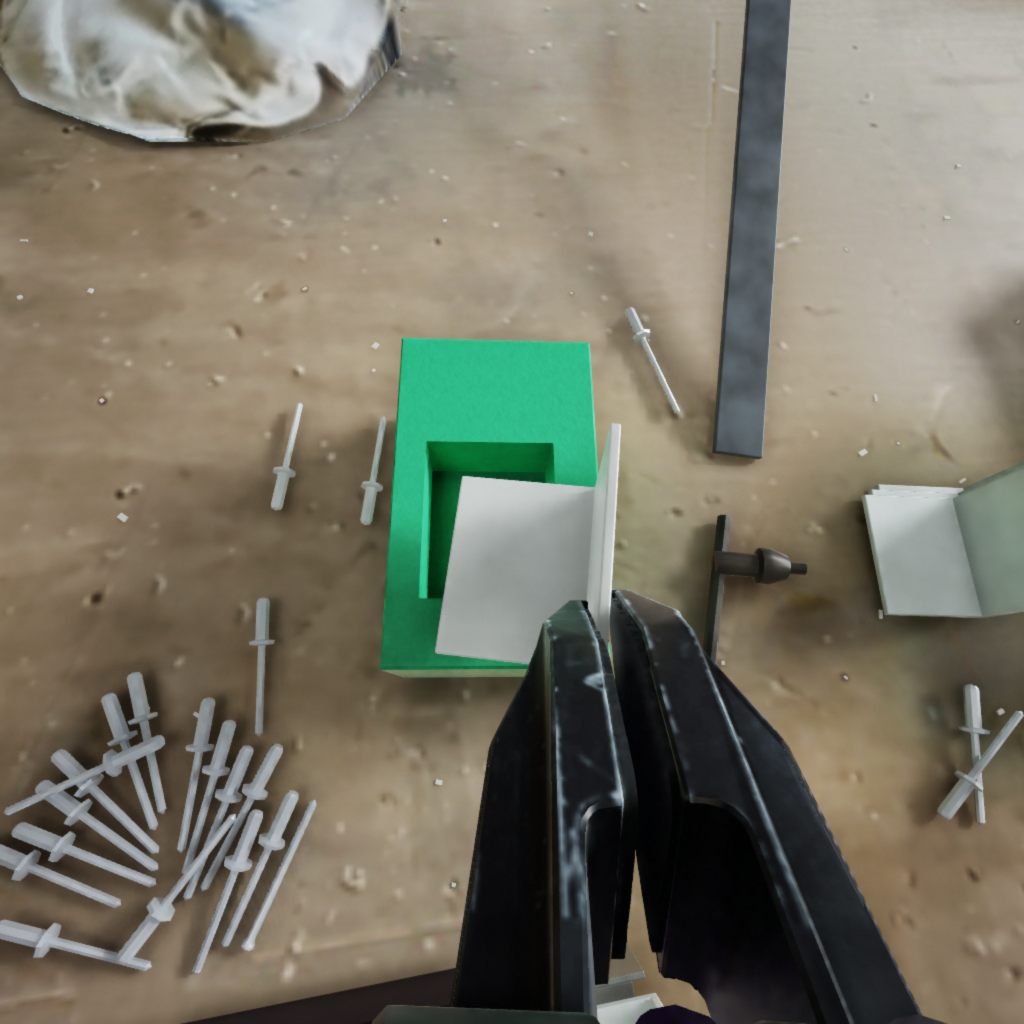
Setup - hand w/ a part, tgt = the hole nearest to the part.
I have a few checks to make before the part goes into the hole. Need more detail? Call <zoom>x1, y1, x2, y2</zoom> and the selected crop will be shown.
<zoom>250, 410, 760, 920</zoom>
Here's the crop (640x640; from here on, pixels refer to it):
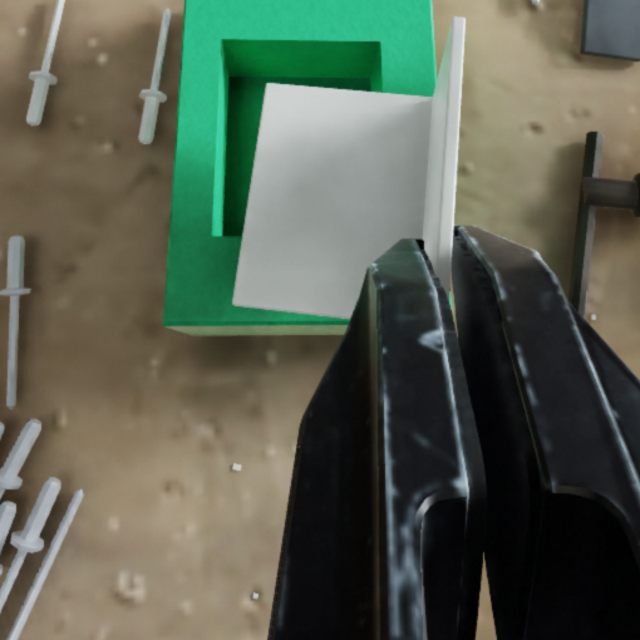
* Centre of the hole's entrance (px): (300, 133)
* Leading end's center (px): (342, 199)
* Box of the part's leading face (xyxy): [233, 86, 442, 328]
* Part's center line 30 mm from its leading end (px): (334, 151)
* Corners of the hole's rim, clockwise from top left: (220, 39), (380, 41), (387, 236), (211, 236)
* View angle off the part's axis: 13°
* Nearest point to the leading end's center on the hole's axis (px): (301, 113)
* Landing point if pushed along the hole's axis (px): (337, 213)
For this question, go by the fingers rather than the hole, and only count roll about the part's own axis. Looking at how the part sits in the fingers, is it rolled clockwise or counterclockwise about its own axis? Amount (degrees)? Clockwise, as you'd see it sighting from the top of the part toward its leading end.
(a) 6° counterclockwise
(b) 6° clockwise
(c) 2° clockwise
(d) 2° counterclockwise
b
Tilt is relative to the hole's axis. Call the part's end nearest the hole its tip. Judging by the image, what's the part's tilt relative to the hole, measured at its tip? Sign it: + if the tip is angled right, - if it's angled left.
6°
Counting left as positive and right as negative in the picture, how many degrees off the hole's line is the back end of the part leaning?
6°
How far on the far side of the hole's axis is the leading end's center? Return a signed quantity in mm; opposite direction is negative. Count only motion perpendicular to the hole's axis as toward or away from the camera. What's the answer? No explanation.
-15
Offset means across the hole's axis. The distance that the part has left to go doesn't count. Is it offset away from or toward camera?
Toward
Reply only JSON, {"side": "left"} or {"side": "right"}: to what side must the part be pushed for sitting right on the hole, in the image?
{"side": "left"}
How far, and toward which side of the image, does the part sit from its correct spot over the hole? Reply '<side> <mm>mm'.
right 10mm
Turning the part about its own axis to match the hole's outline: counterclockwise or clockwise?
Counterclockwise
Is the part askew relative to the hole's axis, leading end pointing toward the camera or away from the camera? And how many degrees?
Away, 1°
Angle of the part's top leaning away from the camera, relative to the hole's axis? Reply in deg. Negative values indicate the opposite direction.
-1
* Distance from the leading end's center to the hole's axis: 18 mm
